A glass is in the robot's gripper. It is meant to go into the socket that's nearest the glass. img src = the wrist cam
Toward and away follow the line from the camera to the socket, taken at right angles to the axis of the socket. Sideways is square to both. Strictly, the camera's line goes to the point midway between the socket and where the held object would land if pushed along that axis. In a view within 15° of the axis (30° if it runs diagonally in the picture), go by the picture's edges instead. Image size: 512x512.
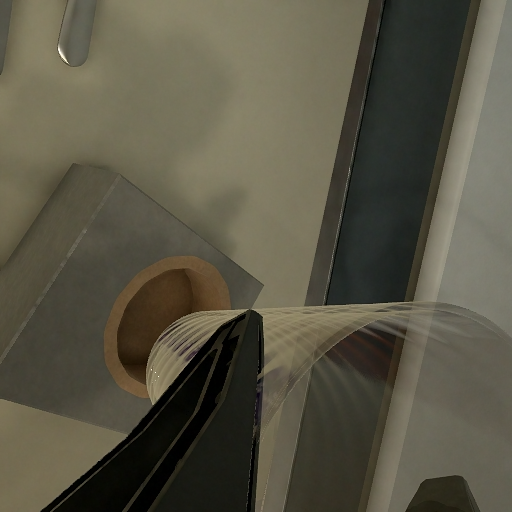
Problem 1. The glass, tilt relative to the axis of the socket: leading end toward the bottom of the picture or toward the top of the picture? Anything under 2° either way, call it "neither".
neither

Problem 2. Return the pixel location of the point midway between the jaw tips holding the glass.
(351, 412)

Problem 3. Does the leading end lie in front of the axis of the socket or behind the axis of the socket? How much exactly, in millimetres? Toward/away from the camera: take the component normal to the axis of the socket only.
9 mm behind

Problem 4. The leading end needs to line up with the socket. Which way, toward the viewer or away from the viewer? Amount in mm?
9 mm toward

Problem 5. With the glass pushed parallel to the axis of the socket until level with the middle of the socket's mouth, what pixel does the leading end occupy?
(175, 350)

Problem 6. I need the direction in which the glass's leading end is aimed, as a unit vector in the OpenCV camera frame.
[-0.39, 0.03, 0.92]

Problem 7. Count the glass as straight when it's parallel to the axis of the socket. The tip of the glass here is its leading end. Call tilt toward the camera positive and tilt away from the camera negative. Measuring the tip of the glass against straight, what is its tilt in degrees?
-25.1°

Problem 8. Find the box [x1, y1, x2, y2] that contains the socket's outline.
[117, 268, 221, 385]

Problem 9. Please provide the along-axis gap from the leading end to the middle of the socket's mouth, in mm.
26

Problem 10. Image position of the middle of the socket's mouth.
(173, 327)

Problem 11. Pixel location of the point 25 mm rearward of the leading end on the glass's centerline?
(222, 381)

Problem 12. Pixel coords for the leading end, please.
(205, 370)

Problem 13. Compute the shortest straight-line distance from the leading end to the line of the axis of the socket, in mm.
13
